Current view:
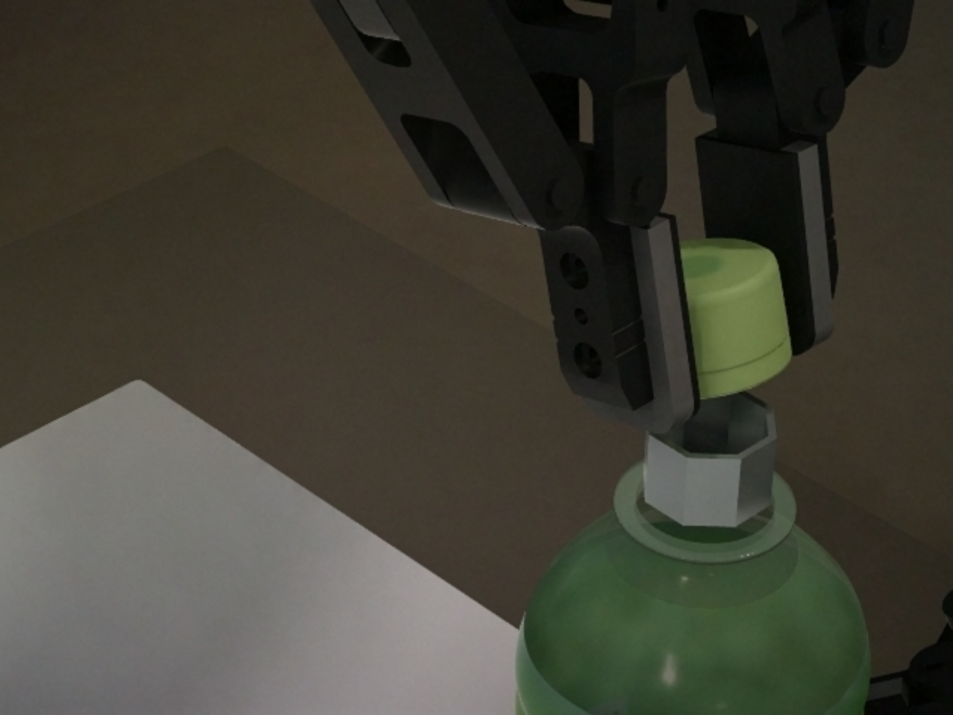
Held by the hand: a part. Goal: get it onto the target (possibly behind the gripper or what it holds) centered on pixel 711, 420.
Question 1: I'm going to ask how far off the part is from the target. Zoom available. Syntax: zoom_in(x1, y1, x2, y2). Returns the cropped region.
zoom_in(460, 220, 800, 560)
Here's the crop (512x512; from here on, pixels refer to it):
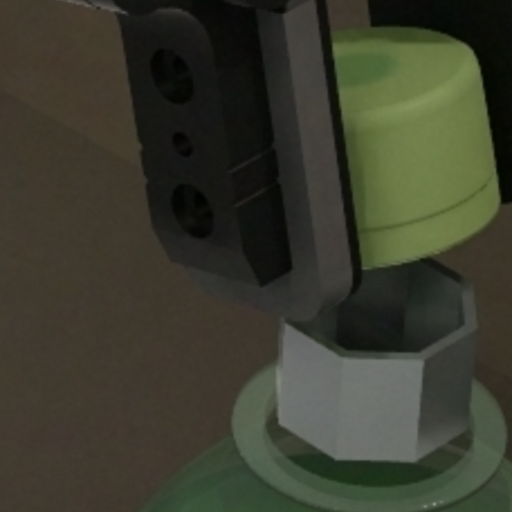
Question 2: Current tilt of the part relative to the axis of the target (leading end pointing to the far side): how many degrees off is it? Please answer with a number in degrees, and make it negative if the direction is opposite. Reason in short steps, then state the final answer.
If it were straight, the part would be seen about 55° from end-on
It's seen about 67° from end-on
Its back end leans 67 - 55 = 12° to the far side, so its leading end points to the near side
=> -12
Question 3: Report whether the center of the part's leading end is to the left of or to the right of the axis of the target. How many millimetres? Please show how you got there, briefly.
Leading end at (372, 216), target at (379, 302)
Gap along the axis ≈ 13.8 mm
Pushed straight on, it lands at (365, 314)
Its miss has a component of 13.1 px left
Scale that way ≈ 8.64 px/mm
Offset = 13.1 / 8.64 = 1.5 mm
=> 1.5 mm left
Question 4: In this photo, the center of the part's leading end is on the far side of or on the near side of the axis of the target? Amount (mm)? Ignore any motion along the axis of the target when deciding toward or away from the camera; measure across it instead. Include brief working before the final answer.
Leading end at (372, 216), target at (379, 302)
Gap along the axis ≈ 13.8 mm
Pushed straight on, it lands at (365, 314)
Its miss has a component of 13.1 px to the near side
Scale that way ≈ 5.04 px/mm
Offset = 13.1 / 5.04 = 2.6 mm
=> 2.6 mm to the near side
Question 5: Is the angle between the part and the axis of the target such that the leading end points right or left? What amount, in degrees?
12 deg right
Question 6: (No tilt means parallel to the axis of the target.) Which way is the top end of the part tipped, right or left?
It's tipped left.
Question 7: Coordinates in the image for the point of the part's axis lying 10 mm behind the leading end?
(361, 135)
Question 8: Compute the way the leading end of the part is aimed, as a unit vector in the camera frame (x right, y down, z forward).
[0.17, 0.91, 0.38]
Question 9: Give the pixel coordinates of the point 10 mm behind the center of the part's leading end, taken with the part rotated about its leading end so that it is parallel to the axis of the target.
(378, 143)
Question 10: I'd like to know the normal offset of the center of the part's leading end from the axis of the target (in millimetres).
3.0
